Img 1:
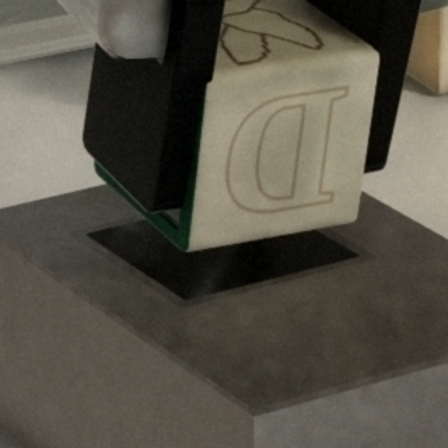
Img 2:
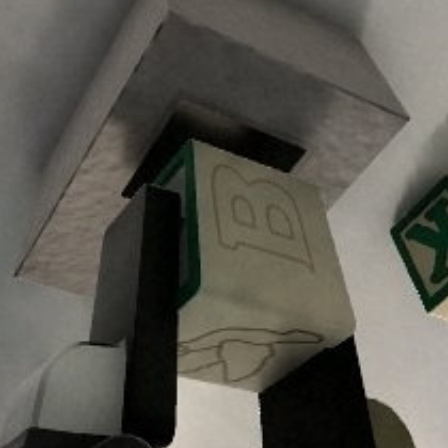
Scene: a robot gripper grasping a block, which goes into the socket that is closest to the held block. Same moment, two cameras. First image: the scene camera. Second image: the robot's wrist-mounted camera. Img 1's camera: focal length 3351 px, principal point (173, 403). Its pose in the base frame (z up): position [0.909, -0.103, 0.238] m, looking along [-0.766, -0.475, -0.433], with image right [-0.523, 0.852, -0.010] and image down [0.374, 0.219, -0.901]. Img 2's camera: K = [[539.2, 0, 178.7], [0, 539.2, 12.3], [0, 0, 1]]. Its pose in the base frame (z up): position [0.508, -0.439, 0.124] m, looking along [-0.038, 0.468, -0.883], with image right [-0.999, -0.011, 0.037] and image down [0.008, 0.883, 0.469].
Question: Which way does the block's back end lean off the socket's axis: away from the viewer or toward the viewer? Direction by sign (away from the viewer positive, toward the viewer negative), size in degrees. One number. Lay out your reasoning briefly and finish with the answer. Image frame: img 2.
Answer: Leading end at (218, 198)
20 mm back along its center line: (227, 292)
If it were straight, that would be at (229, 284)
The difference has a component of 9.1 px away from the viewer
At about 3.5 px/mm, that's 9.1 / 3.5 = 2.6 mm
Its back end leans asin(2.6 / 20) = 7° that way, so its leading end points toward the viewer
Final answer: 7
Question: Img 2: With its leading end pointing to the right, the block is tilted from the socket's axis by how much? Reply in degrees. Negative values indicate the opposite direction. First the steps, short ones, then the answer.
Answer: Leading end at (218, 198)
20 mm back along its center line: (227, 292)
If it were straight, that would be at (229, 284)
The difference has a component of 2.9 px to the left
At about 5.48 px/mm, that's 2.9 / 5.48 = 0.5 mm
Its back end leans asin(0.5 / 20) = 1° that way, so its leading end points to the right
Final answer: 1
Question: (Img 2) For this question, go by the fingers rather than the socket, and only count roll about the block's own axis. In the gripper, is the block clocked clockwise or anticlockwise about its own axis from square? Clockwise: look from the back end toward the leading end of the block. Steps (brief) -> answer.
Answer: Across its leading end, its midline runs from (155, 177) to (277, 218)
Square in the fingers, that would run from (154, 179) to (278, 217)
So it's rolled about 2° clockwise
Final answer: Clockwise
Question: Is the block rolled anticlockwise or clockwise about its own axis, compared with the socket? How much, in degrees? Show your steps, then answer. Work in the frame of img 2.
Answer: Across its leading end, its midline runs from (155, 177) to (277, 218)
Matched to the socket, that would run from (154, 178) to (277, 217)
So it's rolled about 1° clockwise
Final answer: 1° clockwise
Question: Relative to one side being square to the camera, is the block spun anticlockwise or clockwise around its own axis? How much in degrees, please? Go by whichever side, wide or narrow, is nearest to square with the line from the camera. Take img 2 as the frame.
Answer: 35° clockwise
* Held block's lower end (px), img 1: (223, 199)
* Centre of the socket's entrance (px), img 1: (221, 245)
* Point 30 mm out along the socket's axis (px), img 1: (220, 62)
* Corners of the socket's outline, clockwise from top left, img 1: (84, 234), (254, 193), (360, 256), (185, 300)
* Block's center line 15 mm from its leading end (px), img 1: (233, 111)
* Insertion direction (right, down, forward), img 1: [0.01, 0.90, 0.43]
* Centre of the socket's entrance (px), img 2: (212, 173)
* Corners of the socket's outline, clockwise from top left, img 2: (182, 99), (307, 150), (237, 236), (119, 195)
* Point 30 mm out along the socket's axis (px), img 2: (227, 297)
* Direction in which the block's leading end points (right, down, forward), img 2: [-0.03, -0.58, 0.81]
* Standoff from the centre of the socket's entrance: 7.4 mm
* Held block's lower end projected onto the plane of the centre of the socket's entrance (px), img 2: (215, 173)
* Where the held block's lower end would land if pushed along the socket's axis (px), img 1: (223, 243)
